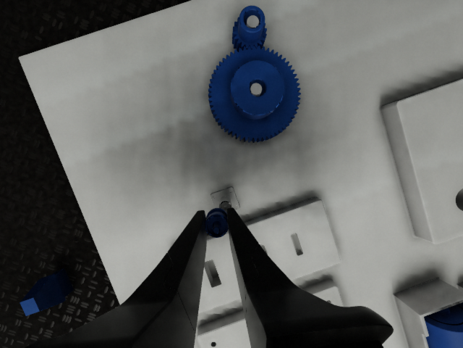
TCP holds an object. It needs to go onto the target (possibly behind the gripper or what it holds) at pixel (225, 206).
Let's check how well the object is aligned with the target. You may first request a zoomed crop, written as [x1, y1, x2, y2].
[150, 170, 250, 270]
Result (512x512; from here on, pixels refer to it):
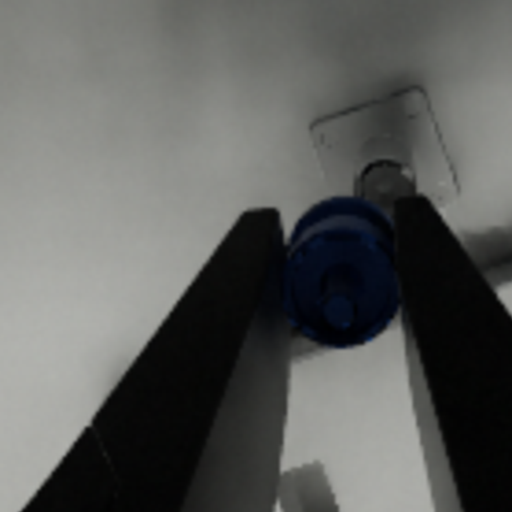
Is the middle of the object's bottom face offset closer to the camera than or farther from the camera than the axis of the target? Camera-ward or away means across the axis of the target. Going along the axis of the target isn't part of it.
farther
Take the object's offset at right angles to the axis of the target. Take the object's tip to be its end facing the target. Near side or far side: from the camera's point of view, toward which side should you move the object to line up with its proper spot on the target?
Near side
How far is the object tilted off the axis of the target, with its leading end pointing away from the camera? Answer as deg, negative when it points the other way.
2.0
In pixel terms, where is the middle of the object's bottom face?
(345, 252)
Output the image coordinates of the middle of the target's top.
(385, 189)
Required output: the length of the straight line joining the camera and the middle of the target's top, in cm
12.1 cm
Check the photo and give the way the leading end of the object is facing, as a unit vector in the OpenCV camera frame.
[-0.05, -0.03, 1.00]
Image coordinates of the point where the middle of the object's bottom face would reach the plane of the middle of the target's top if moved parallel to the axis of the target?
(345, 250)
